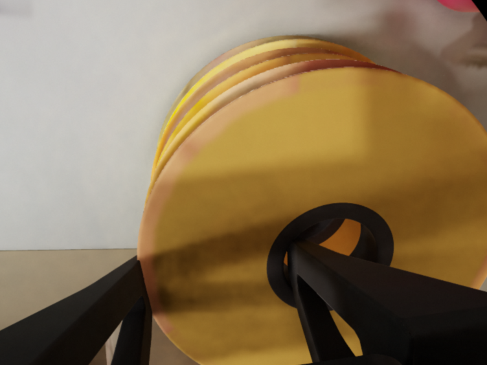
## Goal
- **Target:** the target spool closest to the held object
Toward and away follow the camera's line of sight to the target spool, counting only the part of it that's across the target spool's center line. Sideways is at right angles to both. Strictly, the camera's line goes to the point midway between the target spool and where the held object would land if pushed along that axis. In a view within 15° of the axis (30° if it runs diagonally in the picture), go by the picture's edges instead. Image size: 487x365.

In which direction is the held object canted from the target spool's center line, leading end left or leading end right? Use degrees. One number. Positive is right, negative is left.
2
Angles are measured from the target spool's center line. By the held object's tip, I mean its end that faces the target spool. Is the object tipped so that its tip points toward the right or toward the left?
Its tip points toward the right.
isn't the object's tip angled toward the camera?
no
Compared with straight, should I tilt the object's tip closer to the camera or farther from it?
Closer to the camera.
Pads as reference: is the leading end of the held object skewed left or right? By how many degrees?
Left, 2°
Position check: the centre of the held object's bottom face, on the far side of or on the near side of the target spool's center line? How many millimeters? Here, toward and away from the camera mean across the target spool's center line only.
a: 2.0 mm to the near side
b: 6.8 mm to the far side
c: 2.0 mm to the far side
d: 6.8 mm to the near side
a
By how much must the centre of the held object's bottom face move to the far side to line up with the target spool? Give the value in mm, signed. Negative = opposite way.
2.0
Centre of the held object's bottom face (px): (317, 236)
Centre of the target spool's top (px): (302, 208)
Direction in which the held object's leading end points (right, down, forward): [-0.15, -0.45, 0.88]
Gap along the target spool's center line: 23.1 mm
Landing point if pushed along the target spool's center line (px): (298, 206)
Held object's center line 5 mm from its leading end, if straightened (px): (322, 243)
